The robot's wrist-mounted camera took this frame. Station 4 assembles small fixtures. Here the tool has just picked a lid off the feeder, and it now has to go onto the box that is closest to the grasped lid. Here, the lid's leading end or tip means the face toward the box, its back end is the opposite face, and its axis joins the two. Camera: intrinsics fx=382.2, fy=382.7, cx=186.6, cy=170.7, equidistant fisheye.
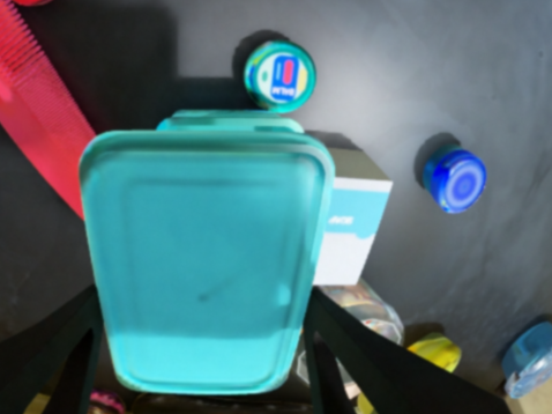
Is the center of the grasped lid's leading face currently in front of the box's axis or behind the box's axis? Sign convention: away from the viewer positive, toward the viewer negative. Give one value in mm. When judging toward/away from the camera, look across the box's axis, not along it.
-17.2
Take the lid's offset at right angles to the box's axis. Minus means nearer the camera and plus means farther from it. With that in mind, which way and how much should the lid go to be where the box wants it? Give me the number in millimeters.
+17.2 mm
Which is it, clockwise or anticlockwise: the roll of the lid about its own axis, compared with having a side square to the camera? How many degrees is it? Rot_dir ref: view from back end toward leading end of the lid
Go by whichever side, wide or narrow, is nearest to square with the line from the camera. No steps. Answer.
Clockwise, 1°
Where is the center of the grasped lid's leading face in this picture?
[204, 290]
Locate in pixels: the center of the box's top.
[227, 224]
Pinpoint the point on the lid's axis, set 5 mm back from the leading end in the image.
[204, 301]
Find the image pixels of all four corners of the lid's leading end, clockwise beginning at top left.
[77, 130], [335, 132], [282, 380], [120, 379]
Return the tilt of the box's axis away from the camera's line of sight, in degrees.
33°
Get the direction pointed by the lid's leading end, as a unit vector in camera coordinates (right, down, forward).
[0.03, -0.41, 0.91]
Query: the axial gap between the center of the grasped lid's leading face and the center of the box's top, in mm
65.2 mm
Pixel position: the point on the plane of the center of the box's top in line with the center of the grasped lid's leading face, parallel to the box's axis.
[203, 194]
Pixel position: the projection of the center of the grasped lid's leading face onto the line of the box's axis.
[237, 323]
